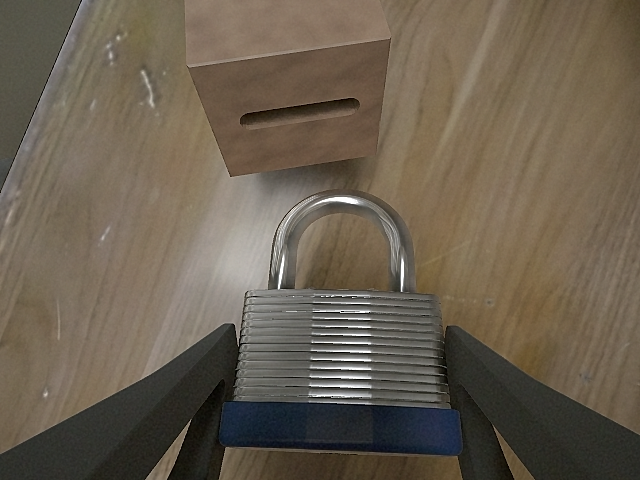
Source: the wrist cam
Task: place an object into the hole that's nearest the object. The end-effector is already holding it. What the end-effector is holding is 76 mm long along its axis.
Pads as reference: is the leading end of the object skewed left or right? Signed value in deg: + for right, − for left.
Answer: 1
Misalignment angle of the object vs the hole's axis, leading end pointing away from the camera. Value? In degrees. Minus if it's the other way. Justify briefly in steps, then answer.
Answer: If it were straight, the object would be seen about 58° from end-on
It's seen about 56° from end-on
Its back end leans 58 - 56 = 2° closer to the camera, so its leading end points farther from the camera
Answer: 2
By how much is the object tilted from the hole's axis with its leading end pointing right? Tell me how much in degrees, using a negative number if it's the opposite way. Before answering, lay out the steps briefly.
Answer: Leading end at (343, 190)
50 mm back along its center line: (340, 347)
If it were straight, that would be at (376, 345)
The difference has a component of 35.7 px left
At about 3.73 px/mm, that's 35.7 / 3.73 = 9.6 mm
Its back end leans asin(9.6 / 50) = 11° that way, so its leading end points right
Answer: 11
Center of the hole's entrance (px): (300, 114)
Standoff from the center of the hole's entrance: 34.5 mm
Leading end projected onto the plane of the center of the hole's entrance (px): (325, 109)
